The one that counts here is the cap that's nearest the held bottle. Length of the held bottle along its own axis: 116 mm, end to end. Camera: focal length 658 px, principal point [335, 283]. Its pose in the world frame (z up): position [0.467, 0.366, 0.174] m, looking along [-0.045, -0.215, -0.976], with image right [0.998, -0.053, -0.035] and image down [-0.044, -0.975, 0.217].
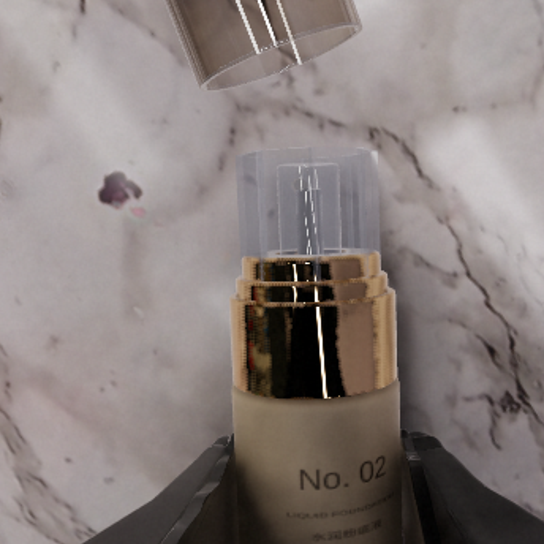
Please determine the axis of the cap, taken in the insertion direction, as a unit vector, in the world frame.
[-0.30, 0.95, 0.00]

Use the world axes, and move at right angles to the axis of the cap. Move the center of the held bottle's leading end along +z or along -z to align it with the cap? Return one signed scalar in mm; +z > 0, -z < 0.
-0.1

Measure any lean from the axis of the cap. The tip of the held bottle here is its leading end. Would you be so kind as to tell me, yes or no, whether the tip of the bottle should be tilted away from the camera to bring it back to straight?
No

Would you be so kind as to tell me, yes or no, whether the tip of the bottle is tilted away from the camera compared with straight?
Yes

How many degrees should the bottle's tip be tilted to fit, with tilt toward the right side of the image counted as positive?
-19°

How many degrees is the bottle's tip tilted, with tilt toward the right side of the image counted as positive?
19°

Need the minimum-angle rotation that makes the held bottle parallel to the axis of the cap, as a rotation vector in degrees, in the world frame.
[6, 2, 18]
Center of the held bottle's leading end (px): [307, 152]
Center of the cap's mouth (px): [281, 60]
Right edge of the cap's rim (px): [357, 30]
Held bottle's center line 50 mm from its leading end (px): [316, 399]
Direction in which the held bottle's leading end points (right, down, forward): [-0.03, -0.99, -0.11]
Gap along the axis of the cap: 18.0 mm
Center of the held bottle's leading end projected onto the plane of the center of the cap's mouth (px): [273, 63]
